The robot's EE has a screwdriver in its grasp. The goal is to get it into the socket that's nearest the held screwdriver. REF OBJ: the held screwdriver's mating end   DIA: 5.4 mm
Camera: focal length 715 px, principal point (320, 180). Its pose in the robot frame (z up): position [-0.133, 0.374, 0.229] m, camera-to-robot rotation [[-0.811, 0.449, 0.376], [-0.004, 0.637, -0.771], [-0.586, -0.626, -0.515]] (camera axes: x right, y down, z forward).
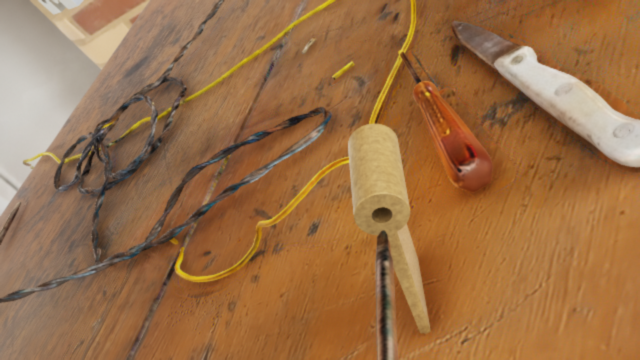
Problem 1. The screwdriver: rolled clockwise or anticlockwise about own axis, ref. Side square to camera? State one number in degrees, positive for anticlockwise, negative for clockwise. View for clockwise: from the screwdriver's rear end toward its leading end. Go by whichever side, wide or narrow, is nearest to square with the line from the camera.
14
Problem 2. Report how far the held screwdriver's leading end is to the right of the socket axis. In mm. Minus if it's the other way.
0
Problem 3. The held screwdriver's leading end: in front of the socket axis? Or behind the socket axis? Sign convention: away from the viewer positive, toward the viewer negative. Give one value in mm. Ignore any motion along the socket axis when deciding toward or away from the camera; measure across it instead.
0
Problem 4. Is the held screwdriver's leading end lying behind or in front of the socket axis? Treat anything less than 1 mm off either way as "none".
none
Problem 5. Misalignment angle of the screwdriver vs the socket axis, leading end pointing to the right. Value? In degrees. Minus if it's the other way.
3
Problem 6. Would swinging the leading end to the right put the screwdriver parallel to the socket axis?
No
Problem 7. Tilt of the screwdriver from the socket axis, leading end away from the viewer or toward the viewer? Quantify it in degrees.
Away, 10°
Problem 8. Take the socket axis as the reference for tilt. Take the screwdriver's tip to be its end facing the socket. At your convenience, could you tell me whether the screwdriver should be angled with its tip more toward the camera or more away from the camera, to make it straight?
Toward
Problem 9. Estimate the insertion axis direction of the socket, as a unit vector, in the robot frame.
[0.03, -1.00, 0.00]
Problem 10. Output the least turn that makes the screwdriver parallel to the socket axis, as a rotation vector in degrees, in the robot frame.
[-10, 0, -2]
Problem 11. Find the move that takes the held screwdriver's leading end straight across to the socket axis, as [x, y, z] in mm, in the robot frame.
[-0.2, 0.0, -0.2]
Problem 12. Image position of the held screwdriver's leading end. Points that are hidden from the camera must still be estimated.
(383, 231)
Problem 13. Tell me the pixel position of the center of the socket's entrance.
(382, 215)
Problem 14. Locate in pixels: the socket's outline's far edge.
(383, 222)
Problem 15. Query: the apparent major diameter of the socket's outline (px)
21 px
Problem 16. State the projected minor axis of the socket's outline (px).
16 px
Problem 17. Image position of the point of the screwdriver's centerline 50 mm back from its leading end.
(387, 335)
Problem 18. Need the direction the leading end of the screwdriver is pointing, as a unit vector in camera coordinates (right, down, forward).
[0.06, -0.49, 0.87]
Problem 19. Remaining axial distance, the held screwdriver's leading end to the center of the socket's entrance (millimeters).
8 mm
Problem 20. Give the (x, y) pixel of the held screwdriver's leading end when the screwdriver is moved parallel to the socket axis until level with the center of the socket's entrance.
(381, 215)
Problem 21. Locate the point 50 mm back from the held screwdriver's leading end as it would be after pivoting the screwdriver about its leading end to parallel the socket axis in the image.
(399, 357)
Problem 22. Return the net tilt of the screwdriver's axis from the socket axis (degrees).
10°
